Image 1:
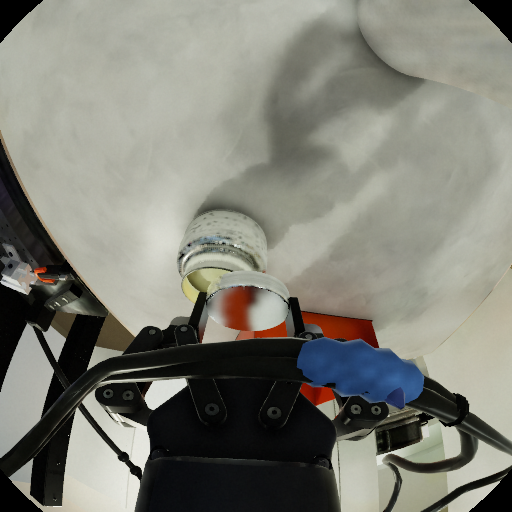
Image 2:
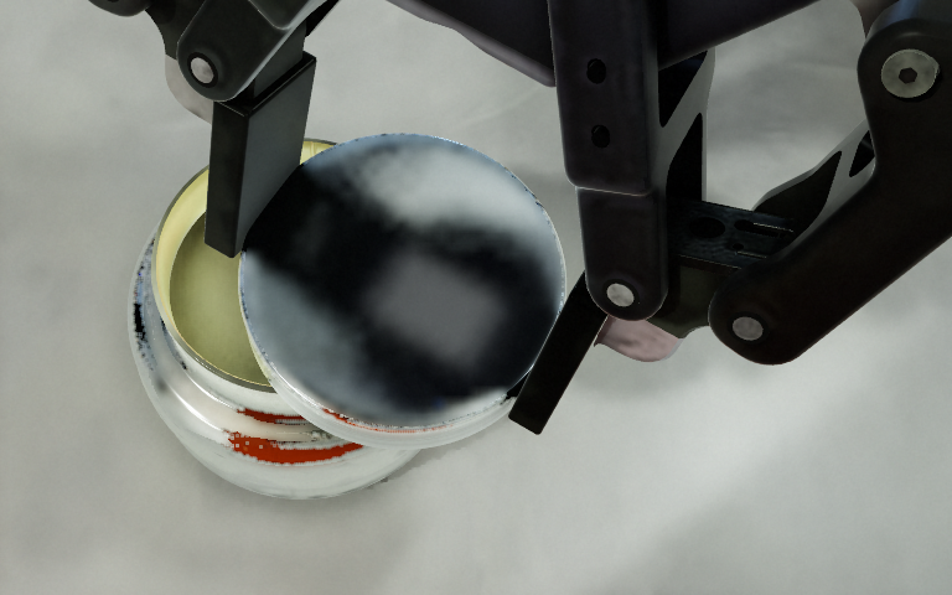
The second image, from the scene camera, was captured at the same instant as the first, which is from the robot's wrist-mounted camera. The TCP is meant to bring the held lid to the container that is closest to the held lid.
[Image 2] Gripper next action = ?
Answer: Shift the held lid 22 mm left and 12 mm farther from the camera. Then guide it straight on.
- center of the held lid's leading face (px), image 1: x=248, y=297
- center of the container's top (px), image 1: x=217, y=292
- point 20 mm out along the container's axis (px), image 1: x=213, y=314
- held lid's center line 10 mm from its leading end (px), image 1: x=247, y=308
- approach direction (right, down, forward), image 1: [0.02, -0.70, 0.72]
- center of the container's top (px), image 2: x=295, y=258
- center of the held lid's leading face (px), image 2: x=403, y=297
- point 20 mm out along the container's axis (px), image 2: x=287, y=215
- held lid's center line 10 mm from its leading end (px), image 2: x=405, y=277
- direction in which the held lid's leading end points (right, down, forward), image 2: [-0.10, 0.38, 0.92]
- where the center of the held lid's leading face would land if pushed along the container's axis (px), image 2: x=402, y=306
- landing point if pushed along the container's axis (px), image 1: x=248, y=292
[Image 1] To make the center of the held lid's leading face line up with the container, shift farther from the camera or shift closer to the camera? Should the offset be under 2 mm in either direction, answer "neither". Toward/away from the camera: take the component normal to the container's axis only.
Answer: farther
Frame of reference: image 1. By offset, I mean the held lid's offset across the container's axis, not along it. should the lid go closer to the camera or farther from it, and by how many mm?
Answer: farther from the camera, 4 mm
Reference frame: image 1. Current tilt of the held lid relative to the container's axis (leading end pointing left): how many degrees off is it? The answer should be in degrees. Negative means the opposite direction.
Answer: -1
